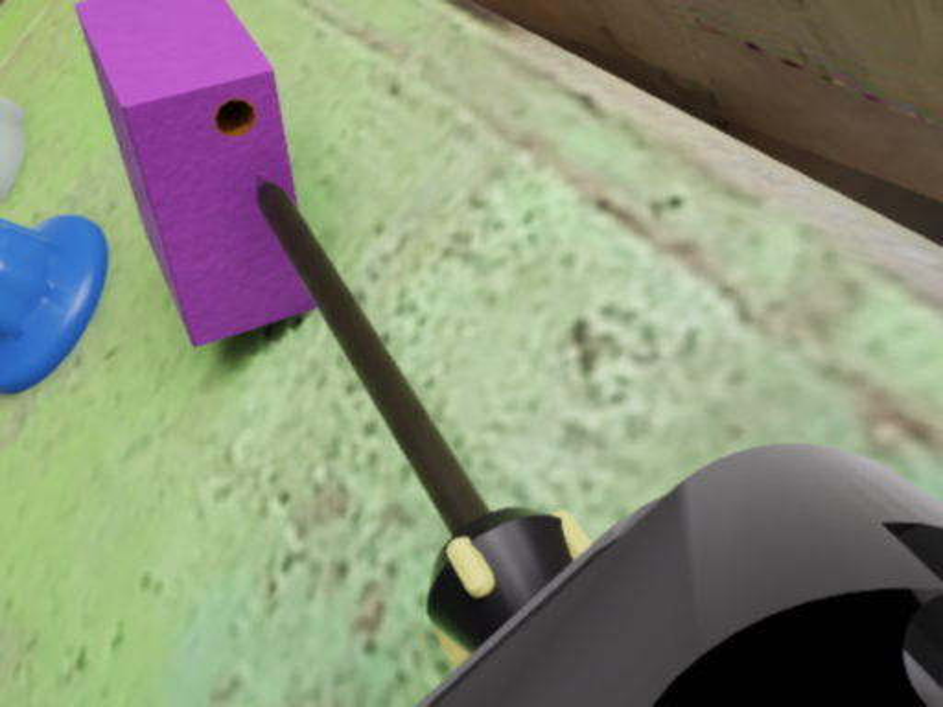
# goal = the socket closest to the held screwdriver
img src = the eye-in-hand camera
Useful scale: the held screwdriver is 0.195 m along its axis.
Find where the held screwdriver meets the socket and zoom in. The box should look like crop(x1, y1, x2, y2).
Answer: crop(160, 80, 360, 280)
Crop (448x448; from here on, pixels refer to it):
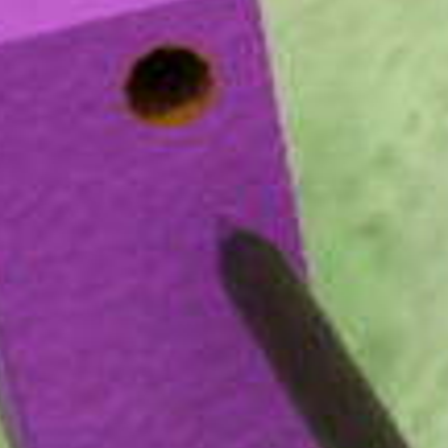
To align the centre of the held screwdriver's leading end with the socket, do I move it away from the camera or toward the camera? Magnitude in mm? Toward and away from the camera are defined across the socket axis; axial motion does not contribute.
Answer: toward, 8.1 mm
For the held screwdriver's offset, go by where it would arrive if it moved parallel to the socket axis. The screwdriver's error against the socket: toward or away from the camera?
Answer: Away
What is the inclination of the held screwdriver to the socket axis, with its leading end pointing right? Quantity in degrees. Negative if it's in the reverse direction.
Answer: -1
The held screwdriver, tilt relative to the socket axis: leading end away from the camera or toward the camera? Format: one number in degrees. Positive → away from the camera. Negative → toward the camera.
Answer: +1
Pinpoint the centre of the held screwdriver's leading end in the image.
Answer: [216, 210]
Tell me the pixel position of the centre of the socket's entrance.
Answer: [168, 86]
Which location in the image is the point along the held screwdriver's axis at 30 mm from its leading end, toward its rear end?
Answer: [336, 405]
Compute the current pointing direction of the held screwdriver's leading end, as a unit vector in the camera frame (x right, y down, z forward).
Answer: [-0.44, -0.60, 0.67]
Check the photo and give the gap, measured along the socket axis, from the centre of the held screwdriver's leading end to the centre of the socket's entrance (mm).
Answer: 7.0 mm
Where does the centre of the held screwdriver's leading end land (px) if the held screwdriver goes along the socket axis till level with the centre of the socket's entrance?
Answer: [191, 169]
